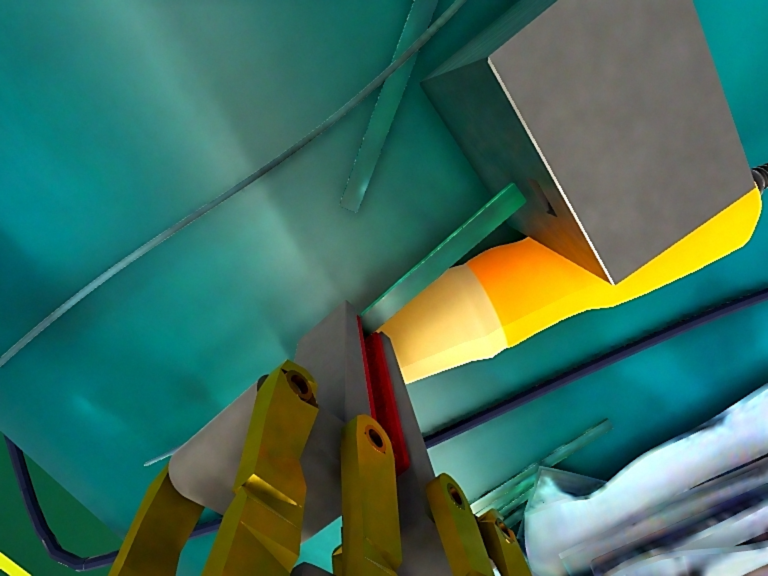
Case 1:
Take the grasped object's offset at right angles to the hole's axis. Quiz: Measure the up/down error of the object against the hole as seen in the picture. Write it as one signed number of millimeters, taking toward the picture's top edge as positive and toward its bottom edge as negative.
+5.3 mm
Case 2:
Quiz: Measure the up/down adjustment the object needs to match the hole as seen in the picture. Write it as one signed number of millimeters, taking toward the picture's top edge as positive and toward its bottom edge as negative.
-5.3 mm
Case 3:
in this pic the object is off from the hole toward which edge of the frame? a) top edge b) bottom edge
a
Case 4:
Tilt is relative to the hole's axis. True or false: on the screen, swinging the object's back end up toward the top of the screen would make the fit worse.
False
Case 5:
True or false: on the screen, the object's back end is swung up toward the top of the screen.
False
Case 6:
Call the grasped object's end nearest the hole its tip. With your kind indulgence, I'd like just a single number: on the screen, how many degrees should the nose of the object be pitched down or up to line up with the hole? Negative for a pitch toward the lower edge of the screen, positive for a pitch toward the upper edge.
-4°
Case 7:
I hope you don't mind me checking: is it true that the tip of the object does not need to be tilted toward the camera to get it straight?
Yes
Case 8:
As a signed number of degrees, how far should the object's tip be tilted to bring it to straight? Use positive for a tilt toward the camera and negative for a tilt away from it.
-4°
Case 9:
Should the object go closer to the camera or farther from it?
Closer
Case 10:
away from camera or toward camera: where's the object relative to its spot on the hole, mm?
away from camera, 7.8 mm
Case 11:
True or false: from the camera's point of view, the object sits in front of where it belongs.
False
